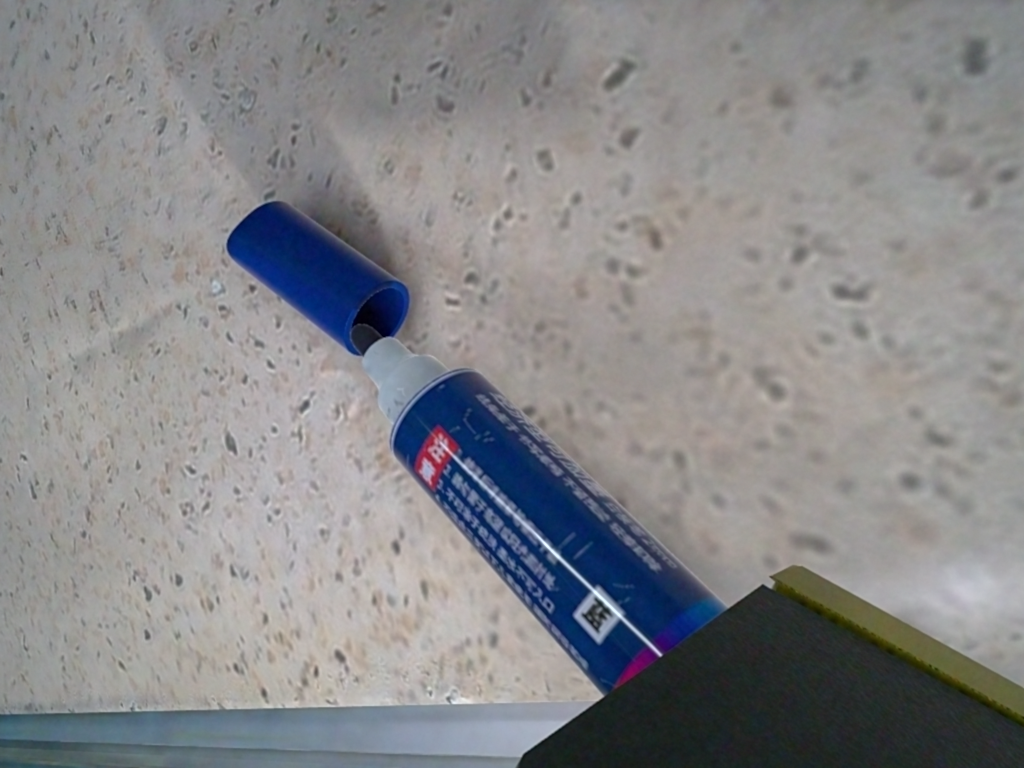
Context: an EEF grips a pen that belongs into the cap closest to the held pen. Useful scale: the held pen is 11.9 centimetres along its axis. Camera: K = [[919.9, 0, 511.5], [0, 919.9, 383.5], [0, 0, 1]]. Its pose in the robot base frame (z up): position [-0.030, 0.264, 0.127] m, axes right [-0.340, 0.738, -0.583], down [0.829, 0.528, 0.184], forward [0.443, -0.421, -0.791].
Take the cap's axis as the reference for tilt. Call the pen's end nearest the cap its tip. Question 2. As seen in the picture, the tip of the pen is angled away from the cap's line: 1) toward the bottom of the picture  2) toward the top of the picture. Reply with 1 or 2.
2
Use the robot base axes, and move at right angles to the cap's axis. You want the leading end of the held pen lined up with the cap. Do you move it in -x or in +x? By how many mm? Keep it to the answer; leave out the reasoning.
2 mm +x
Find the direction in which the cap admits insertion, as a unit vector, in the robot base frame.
[0.00, -1.00, -0.01]
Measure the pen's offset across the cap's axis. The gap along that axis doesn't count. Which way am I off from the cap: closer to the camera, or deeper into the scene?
Closer to the camera.
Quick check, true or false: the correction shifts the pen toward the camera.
False
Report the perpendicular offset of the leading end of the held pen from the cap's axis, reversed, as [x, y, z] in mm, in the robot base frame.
[1.9, 0.1, -9.9]
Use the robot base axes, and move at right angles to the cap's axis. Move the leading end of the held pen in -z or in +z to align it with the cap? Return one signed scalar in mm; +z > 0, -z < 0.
-10
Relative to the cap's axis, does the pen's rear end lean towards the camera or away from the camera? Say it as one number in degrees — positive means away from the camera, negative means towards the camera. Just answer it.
-4.6
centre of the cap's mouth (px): (378, 319)
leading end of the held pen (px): (354, 328)
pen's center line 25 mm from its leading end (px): (443, 420)
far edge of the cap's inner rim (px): (393, 331)
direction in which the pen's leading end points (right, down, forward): [-0.63, -0.60, 0.50]
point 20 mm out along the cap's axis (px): (458, 378)
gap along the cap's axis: 4 mm
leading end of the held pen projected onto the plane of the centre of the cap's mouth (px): (340, 317)
